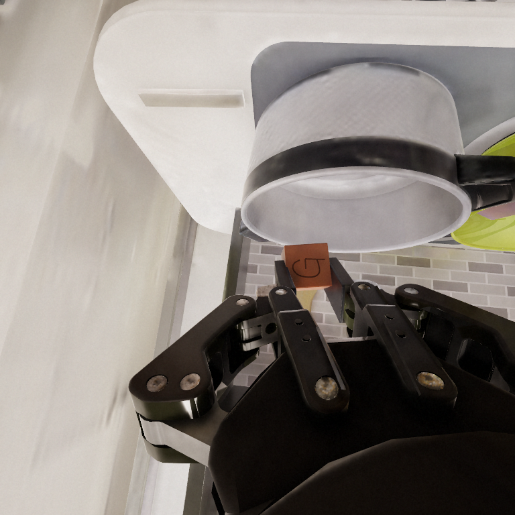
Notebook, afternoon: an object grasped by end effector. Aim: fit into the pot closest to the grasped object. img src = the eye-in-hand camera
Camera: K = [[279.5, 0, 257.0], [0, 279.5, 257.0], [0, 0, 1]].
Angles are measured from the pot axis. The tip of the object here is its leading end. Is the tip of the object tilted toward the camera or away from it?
toward
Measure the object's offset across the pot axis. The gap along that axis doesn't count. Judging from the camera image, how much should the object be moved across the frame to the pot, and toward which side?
23.0 mm toward the right
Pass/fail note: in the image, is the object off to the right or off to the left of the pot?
Off to the left
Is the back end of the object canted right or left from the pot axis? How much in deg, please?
right, 8.6°
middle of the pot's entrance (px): (342, 226)
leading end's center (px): (302, 248)
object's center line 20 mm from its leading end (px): (305, 281)
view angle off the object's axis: 78.1°
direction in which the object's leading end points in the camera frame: [-0.06, -0.98, 0.19]
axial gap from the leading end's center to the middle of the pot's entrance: 15.6 mm
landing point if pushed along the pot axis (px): (304, 224)
